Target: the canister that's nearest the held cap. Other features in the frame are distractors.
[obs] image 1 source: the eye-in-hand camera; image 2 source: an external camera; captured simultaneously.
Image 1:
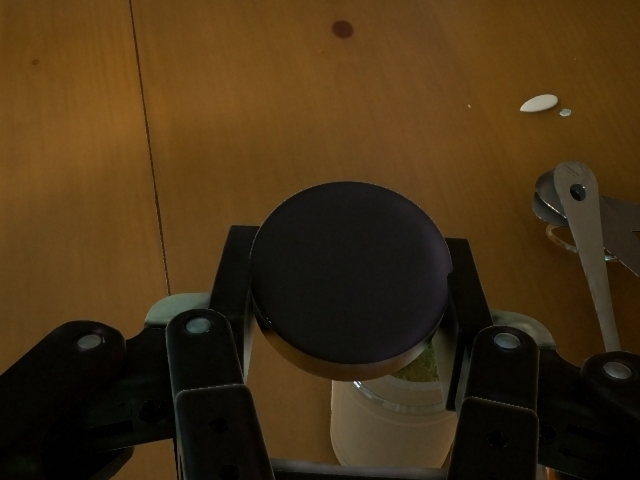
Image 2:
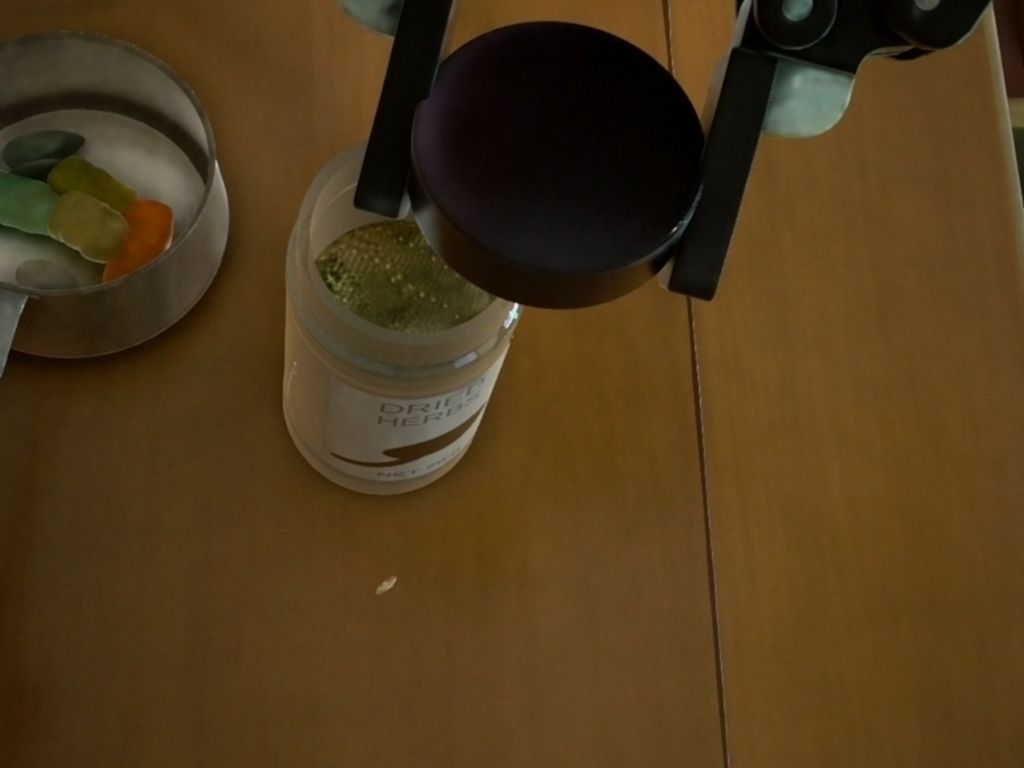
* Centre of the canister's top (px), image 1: (417, 319)
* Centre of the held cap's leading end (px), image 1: (347, 288)
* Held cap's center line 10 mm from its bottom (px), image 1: (350, 269)
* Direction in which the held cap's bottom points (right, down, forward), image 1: [-0.03, 0.48, 0.87]
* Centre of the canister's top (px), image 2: (414, 236)
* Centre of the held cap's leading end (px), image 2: (549, 183)
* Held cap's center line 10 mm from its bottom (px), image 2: (559, 147)
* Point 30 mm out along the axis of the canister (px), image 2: (431, 152)
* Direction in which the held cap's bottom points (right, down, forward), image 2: [-0.13, 0.42, 0.90]
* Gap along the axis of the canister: 22 mm
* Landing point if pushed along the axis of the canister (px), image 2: (528, 241)
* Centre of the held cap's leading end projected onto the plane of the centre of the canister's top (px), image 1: (344, 332)

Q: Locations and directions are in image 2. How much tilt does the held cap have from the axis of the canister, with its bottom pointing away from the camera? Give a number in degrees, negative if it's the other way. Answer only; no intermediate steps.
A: -5

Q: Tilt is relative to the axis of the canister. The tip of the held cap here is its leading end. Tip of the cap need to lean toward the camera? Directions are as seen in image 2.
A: No

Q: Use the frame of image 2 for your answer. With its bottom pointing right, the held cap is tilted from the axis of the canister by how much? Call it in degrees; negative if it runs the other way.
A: +2

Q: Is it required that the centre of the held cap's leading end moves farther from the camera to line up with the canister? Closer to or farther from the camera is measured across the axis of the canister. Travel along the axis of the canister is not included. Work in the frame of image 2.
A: No
